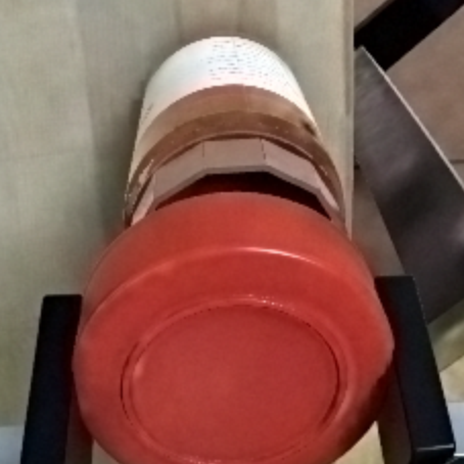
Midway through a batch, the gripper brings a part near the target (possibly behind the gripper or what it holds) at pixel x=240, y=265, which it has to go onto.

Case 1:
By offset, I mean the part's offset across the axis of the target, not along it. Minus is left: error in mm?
-3.3 mm
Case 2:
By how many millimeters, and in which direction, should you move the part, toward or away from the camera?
4.4 mm away from the camera
